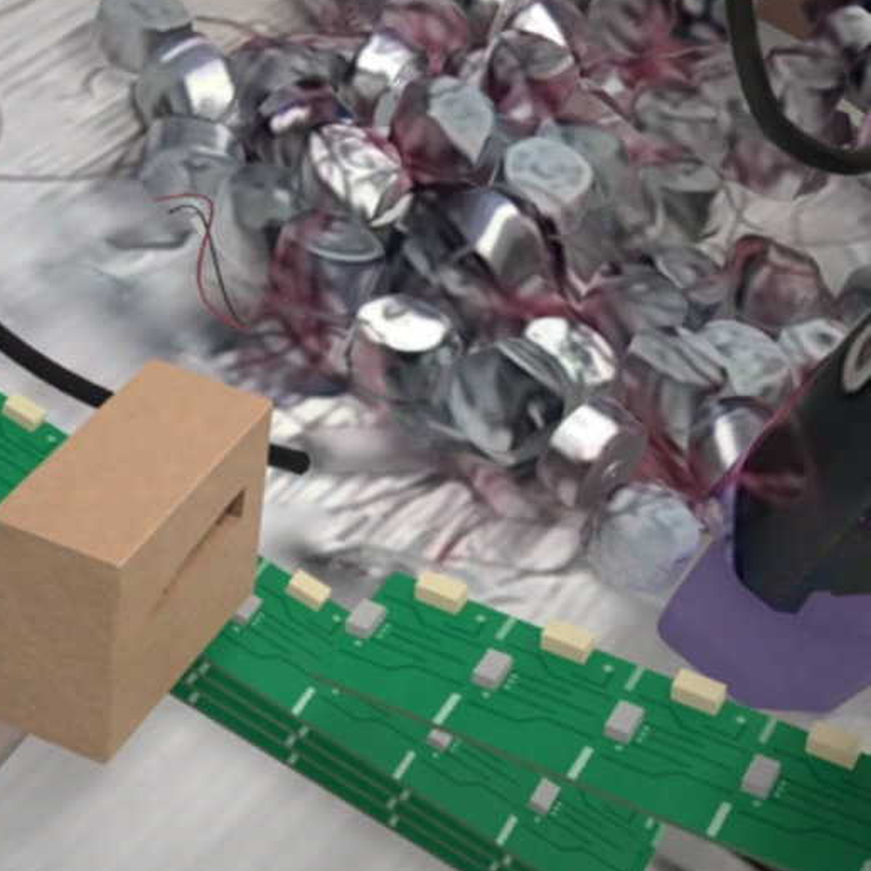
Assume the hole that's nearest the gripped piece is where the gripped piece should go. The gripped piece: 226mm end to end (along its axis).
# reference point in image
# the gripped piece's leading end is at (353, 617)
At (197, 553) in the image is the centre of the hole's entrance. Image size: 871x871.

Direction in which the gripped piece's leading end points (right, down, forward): [-0.89, -0.32, 0.33]
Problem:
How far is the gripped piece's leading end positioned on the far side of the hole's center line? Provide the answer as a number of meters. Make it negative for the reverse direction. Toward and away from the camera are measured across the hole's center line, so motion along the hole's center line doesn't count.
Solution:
-0.0042
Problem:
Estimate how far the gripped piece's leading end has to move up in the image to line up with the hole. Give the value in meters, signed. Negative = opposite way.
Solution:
0.0008
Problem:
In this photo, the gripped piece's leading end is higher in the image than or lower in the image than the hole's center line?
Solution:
Lower
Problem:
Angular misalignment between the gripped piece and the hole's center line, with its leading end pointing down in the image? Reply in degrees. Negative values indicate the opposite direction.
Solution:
-1
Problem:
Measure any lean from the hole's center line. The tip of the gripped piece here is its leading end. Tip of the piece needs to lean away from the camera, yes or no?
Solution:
No
